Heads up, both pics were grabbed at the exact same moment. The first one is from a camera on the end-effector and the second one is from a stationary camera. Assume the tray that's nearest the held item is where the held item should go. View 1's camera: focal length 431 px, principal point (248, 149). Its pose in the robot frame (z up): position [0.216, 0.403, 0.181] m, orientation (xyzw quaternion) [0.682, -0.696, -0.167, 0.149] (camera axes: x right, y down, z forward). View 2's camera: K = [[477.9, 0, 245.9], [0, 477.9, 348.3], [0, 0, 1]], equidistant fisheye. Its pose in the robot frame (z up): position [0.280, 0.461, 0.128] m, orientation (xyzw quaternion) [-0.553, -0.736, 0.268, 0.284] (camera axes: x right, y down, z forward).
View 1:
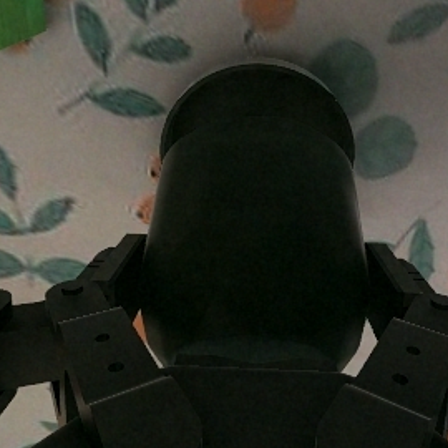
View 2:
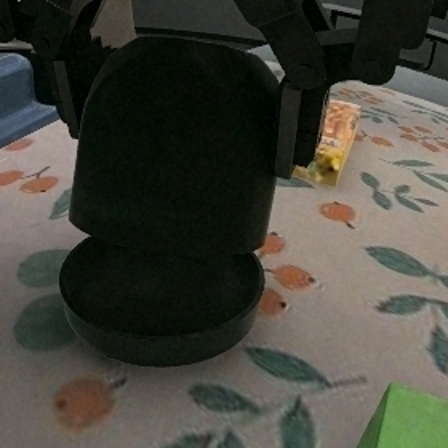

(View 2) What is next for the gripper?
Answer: Swing the held item's tail end 6 degrees left and 15 degrees closer to the camera, pivoting on its leading end. Move the held item 2 mm left and 4 mm closer to the camera. Then push it straight in.
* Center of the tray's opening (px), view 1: (256, 159)
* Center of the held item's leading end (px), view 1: (255, 192)
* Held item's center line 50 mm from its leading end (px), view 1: (253, 312)
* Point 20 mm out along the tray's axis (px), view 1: (256, 183)
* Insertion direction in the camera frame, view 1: [0.02, -0.44, 0.90]
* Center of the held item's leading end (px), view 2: (168, 221)
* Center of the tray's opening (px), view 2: (162, 268)
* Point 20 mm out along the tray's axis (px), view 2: (163, 225)
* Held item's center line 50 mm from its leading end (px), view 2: (189, 93)
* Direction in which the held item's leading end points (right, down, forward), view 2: [-0.19, 0.86, 0.47]
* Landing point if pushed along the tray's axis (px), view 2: (166, 262)
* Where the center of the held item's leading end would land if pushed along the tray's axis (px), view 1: (256, 168)
